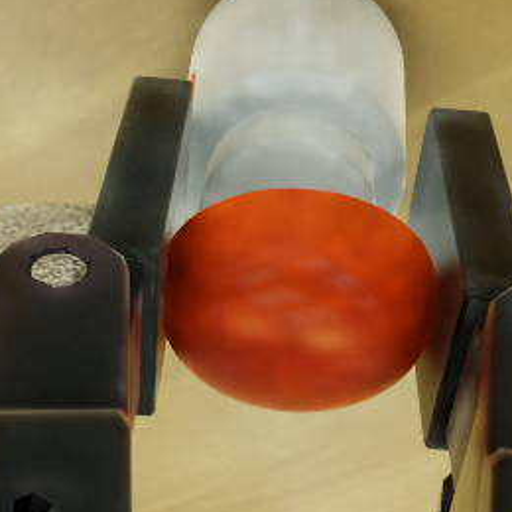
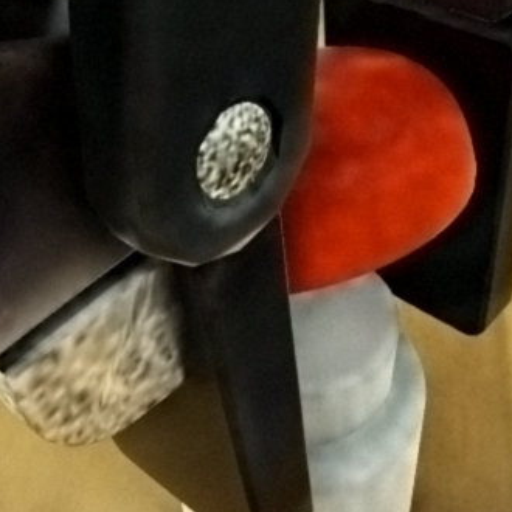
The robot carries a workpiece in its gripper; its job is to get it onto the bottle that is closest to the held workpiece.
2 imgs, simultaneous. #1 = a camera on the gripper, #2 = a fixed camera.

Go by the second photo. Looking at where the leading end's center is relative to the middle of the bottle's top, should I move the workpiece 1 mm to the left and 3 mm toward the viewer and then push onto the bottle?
Not yet. That move goes the wrong way. Swing the workpiece's rear end 16° to the right and 12° toward the viewer, pivoting on its leading end. Shift the workpiece 1 mm to the left and 3 mm away from the viewer. Then slide it straight on.
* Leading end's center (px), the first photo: (297, 278)
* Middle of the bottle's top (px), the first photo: (286, 220)
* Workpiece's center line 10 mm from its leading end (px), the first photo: (293, 354)
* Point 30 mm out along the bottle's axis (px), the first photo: (277, 363)
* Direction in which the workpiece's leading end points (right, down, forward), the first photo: [0.08, -0.77, 0.63]
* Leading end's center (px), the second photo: (309, 201)
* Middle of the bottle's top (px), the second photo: (297, 310)
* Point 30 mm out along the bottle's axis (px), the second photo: (303, 60)
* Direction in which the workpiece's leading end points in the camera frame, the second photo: [0.20, 0.77, 0.61]
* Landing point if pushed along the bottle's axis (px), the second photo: (305, 329)
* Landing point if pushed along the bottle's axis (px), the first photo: (300, 205)
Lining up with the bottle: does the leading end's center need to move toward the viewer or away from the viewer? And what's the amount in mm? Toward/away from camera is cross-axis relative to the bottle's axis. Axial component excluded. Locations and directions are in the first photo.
Away, 2 mm
